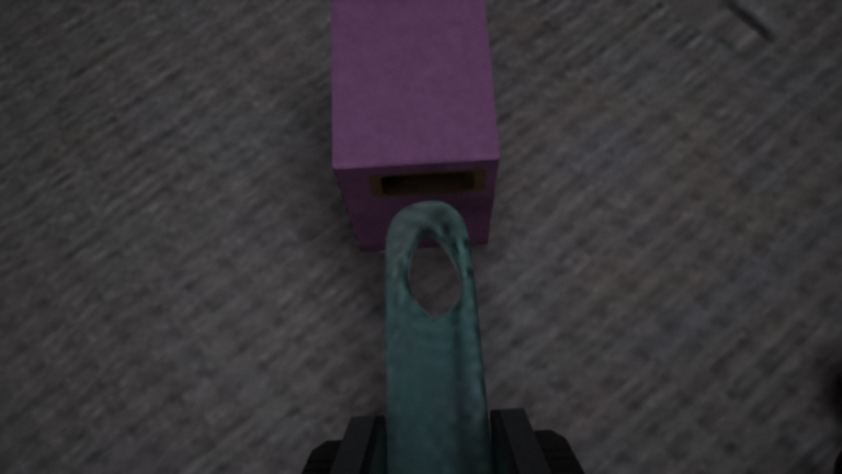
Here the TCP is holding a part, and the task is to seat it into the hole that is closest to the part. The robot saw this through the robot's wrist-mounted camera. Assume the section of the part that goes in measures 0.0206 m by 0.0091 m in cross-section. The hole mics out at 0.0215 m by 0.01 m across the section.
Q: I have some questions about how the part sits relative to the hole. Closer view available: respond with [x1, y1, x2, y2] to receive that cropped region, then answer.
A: [190, 4, 660, 474]
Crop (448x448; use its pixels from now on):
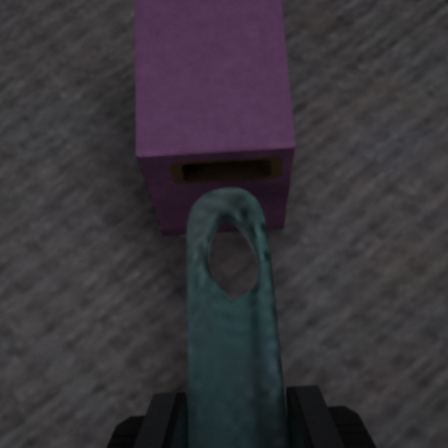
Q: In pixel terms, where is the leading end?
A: (226, 191)
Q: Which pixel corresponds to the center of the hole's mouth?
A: (227, 170)
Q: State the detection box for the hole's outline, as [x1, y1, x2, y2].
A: [181, 159, 271, 181]
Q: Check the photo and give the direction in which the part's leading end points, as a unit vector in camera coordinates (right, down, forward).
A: [-0.05, -0.96, 0.26]
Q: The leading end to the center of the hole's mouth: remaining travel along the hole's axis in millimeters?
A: 5.5 mm
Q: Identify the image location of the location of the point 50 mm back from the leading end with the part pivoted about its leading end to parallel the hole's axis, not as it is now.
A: (238, 405)
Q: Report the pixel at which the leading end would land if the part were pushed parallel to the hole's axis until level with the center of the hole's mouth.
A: (224, 170)
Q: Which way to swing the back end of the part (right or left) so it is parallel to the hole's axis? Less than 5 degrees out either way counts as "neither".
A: neither
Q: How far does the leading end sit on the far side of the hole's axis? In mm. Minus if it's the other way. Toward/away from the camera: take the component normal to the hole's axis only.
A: -0.1
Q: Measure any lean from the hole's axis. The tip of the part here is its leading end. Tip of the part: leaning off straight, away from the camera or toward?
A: Toward
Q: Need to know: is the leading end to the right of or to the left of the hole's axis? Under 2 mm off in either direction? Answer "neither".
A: neither
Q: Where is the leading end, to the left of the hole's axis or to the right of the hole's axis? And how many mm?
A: left, 0.5 mm
